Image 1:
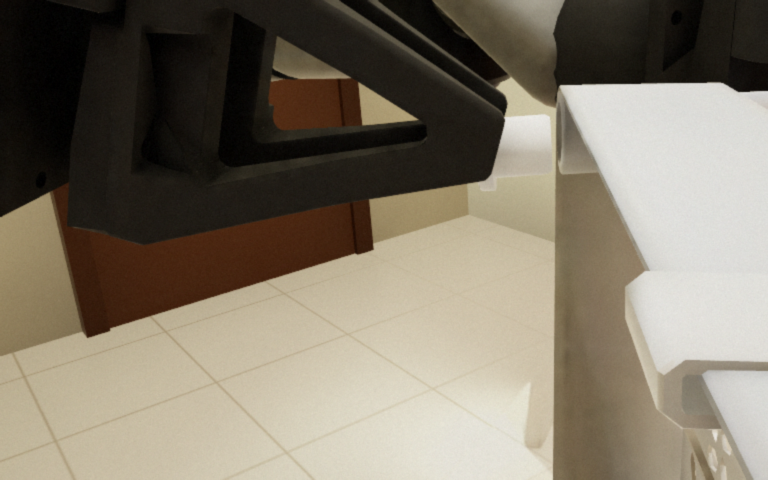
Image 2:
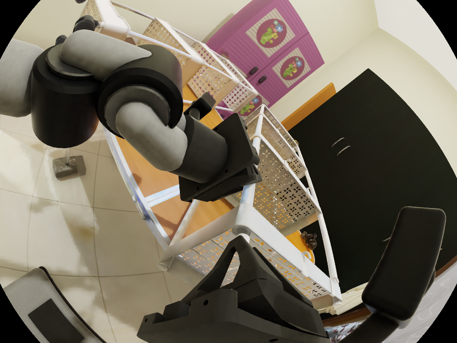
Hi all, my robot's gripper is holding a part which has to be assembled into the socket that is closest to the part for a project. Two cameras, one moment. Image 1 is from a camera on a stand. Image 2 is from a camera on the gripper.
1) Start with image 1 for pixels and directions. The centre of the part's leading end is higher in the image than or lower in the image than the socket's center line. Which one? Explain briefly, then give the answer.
Leading end at [551, 144], socket at [559, 132]
Gap along the axis ≈ 2.2 mm
Pushed straight in, it lands at [561, 143]
Its miss has a component of 11.1 px down in the image
Scale that way ≈ 4.57 px/mm
Offset = 11.1 / 4.57 = 2.4 mm
Answer: lower
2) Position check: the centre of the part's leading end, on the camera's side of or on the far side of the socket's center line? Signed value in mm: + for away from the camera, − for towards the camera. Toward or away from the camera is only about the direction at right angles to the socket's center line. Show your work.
Image 1: leading end at [551, 144], socket at [559, 132]
Image 2: leading end at [243, 237], socket at [241, 232]
Let g be the gap along the axis, d the offset away from image 1's camera, and s the offset downward in image 1
s ≈ 2.4 mm
In image 1 it looks 1.9 mm out along the axis: 1.0 g + 0.07 d = 1.9
In image 2 it looks 3.1 mm across the axis (right is positive): -0.89 d - 0.46 s = 3.1
Solving: g = 2.2 mm, d = -4.7 mm
Answer: -4.7
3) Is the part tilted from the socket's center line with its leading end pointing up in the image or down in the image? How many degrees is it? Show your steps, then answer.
Leading end at [551, 144]
10 mm back along its center line: [504, 147]
If it were straight, that would be at [504, 146]
The difference has a component of 1.1 px down in the image
At about 4.56 px/mm, that's 1.1 / 4.56 = 0.2 mm
Its back end leans asin(0.2 / 10) = 1° that way, so its leading end points up in the image
Answer: 1° up
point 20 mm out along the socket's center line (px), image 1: [469, 137]
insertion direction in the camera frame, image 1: [0.99, -0.03, -0.16]
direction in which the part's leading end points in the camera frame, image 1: [0.98, -0.05, -0.21]
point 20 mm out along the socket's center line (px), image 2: [237, 248]
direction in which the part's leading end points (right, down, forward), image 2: [0.26, -0.48, 0.84]
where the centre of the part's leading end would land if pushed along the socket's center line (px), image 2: [243, 235]
